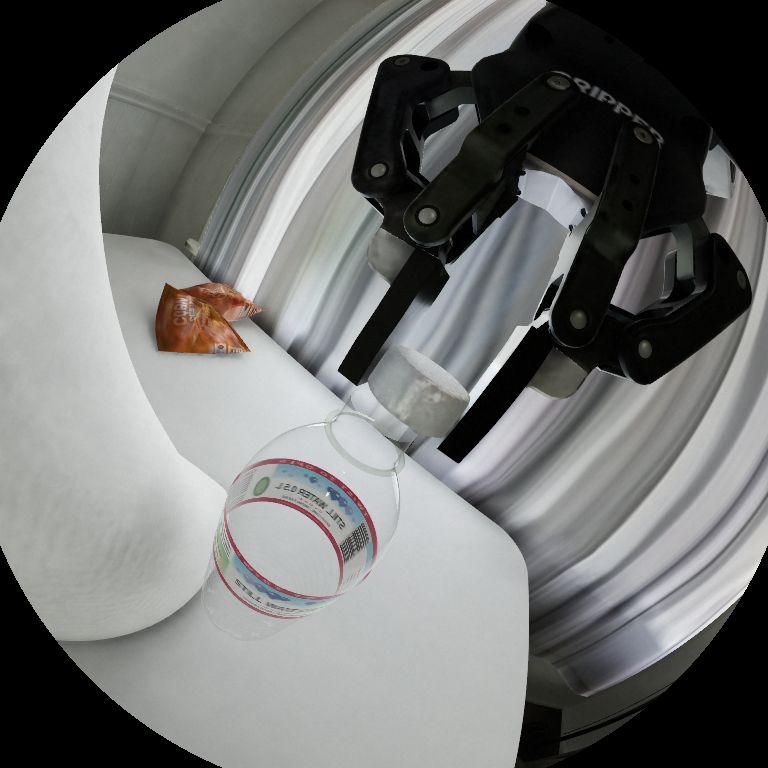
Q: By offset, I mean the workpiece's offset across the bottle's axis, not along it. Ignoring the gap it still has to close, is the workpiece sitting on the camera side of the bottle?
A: No
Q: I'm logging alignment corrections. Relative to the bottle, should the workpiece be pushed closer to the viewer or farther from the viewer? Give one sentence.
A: It should be pushed closer to the viewer.
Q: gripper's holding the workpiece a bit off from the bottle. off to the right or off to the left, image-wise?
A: to the right
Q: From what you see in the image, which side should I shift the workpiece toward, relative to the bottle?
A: The left
